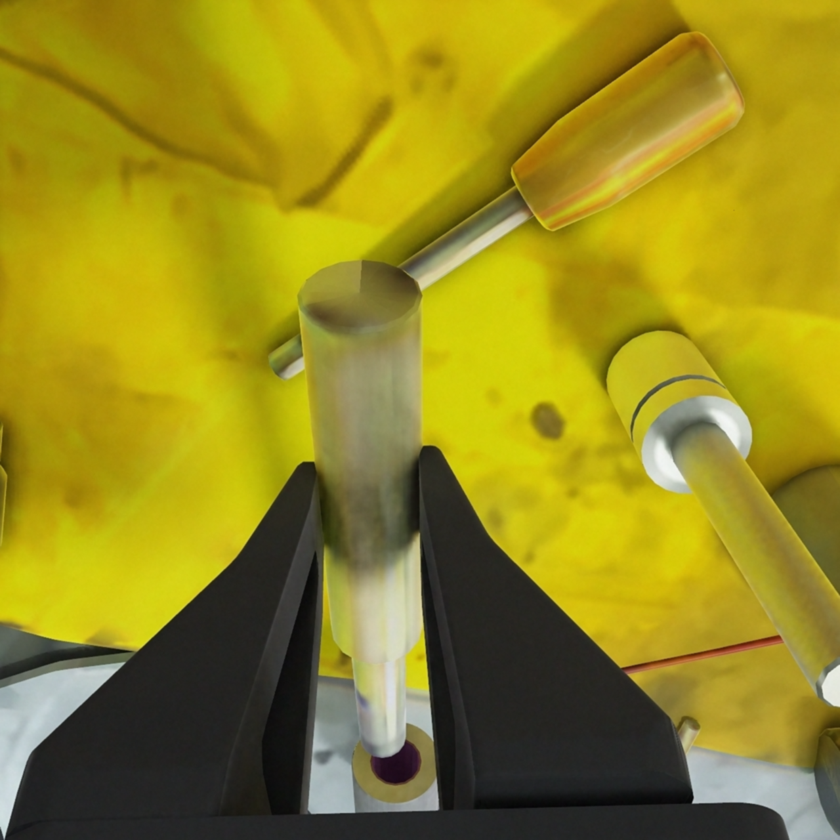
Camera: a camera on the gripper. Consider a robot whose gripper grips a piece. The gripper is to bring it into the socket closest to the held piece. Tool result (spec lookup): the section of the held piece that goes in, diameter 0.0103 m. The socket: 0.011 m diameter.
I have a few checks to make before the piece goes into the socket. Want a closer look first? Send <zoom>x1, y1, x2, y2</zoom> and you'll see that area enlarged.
<zoom>270, 530, 580, 840</zoom>
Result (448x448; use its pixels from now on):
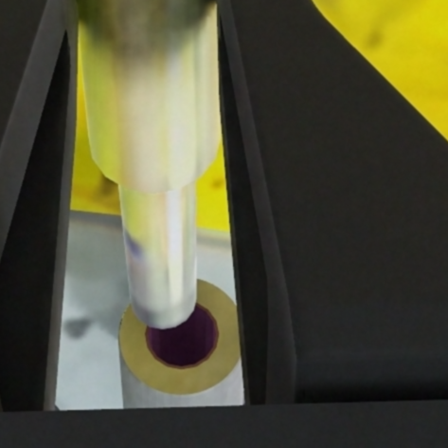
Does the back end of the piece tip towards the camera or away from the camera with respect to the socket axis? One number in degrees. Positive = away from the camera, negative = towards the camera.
1
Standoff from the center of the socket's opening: 22 mm
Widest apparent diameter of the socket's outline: 68 px
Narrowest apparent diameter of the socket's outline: 62 px
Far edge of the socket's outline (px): [181, 302]
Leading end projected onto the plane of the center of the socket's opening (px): [165, 370]
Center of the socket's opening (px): [182, 334]
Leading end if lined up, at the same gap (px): [181, 263]
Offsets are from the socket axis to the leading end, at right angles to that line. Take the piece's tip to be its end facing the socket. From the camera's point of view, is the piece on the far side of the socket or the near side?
The near side
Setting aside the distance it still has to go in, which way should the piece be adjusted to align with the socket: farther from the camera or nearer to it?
Farther
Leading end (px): [163, 300]
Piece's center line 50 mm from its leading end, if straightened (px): [157, 101]
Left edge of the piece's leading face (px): [130, 301]
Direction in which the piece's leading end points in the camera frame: [0.00, 0.74, 0.67]
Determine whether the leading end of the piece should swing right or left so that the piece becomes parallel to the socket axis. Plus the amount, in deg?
Left, 1°
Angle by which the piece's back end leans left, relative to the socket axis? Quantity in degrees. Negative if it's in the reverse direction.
1
